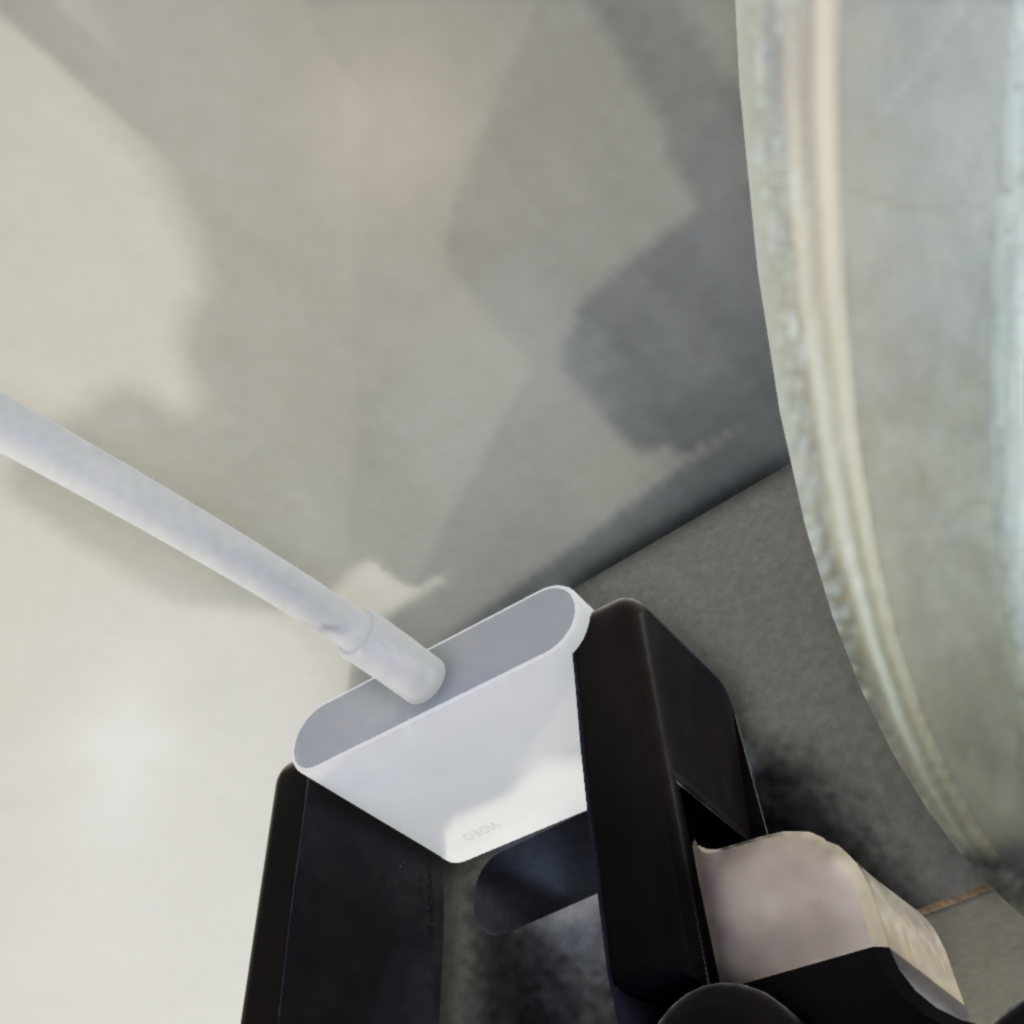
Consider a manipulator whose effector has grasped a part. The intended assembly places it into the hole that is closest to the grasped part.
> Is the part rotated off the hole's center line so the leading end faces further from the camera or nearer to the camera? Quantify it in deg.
Further, 1°
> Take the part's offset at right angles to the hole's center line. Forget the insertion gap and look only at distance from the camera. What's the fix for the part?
Move it toward the camera.
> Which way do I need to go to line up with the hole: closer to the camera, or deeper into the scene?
Closer to the camera.
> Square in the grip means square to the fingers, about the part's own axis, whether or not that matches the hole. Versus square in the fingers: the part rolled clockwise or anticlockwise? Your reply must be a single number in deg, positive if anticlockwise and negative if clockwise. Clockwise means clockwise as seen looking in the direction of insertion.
+1
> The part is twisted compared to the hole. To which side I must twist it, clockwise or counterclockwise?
Counterclockwise
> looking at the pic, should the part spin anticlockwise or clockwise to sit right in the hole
anticlockwise
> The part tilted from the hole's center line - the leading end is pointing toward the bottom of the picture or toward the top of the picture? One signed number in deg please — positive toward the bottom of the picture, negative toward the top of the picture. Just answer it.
+2
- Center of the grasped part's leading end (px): x=564, y=786
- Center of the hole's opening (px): x=605, y=844
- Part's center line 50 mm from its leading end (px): x=256, y=544
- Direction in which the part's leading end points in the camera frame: [0.58, 0.59, 0.56]
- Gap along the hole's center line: 4 mm
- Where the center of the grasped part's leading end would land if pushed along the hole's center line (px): x=583, y=800
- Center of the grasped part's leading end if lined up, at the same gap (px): x=585, y=830
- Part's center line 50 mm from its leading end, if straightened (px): x=243, y=556
